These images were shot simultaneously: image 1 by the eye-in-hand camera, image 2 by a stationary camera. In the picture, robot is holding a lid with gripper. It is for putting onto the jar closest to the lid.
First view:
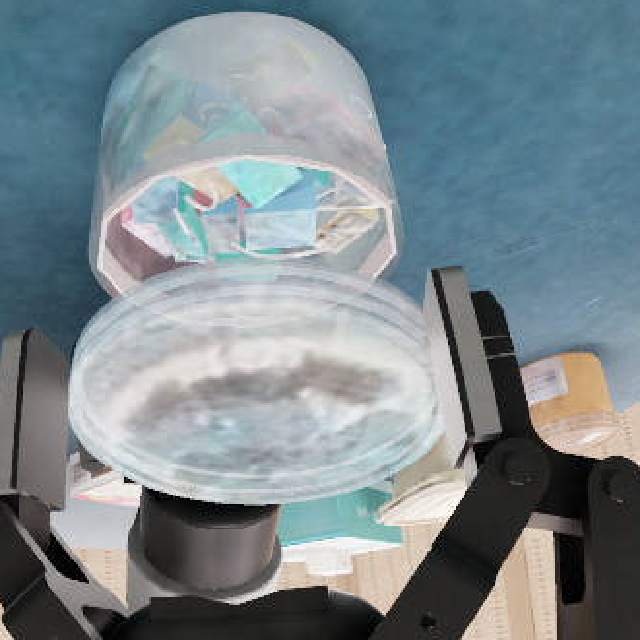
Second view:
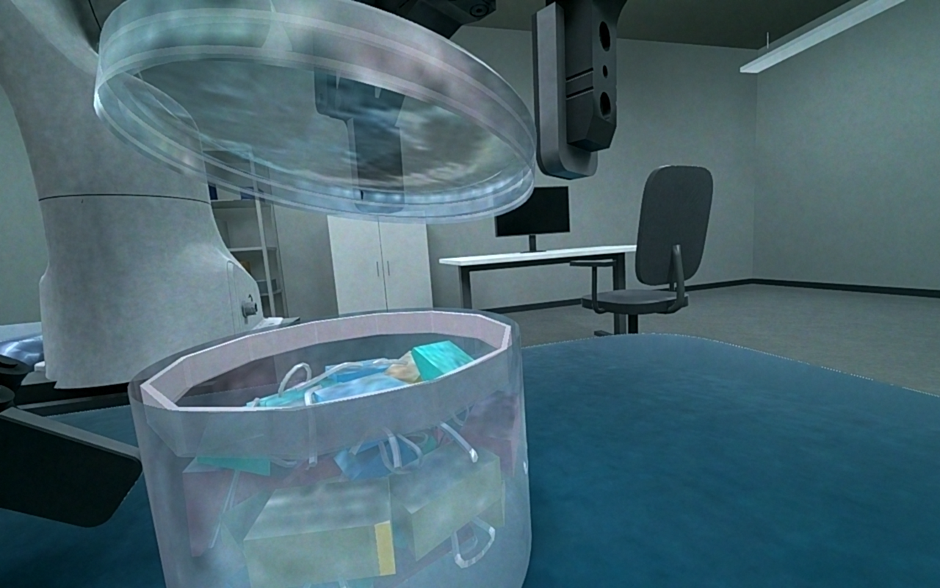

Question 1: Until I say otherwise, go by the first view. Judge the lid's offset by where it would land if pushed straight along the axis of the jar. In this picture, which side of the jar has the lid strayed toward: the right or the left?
It has strayed toward the right.

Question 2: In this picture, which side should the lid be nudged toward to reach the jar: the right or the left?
It should be nudged toward the left.

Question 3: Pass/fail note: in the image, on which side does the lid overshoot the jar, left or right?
Right

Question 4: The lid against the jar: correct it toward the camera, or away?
away

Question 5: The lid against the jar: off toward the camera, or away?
toward the camera

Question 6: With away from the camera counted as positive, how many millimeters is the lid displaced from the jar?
-4 mm

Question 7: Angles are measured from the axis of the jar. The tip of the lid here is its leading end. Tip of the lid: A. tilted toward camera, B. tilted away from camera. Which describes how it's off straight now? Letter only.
B

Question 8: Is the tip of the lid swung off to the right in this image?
Yes.

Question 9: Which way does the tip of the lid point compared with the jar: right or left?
Right
